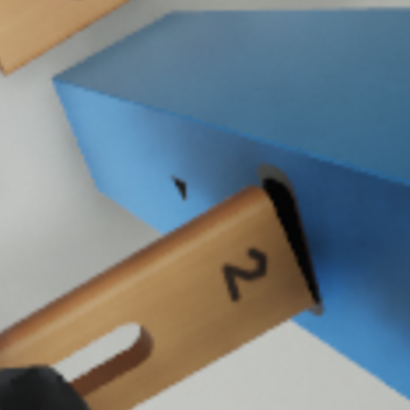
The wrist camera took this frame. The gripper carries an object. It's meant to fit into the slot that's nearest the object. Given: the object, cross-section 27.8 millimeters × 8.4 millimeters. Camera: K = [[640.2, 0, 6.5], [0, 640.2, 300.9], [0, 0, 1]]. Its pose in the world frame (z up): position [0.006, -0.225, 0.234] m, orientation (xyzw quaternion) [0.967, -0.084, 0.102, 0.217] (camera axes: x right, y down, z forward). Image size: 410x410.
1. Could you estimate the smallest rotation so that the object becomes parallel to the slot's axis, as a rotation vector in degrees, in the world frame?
[-1, 3, -4]
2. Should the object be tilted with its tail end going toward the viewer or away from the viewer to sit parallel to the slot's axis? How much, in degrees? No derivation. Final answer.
4.9° toward
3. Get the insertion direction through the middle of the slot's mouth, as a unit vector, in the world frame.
[0.95, 0.32, 0.00]
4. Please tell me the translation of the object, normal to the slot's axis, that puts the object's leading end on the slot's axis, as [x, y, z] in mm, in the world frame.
[0.1, -0.4, -0.1]
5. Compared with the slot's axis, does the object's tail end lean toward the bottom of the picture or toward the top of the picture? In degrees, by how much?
1.2° down
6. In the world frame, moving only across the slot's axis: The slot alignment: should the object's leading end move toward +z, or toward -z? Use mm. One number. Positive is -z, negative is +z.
0.1
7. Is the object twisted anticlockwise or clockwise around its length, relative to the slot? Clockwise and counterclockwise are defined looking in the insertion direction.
Anticlockwise
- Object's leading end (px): (281, 246)
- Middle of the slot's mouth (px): (291, 242)
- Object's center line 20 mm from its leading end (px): (191, 299)
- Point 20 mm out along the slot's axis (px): (201, 292)
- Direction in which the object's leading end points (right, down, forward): [0.86, -0.51, -0.07]
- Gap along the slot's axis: 2.2 mm
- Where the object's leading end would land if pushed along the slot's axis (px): (291, 241)
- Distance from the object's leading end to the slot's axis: 0.4 mm
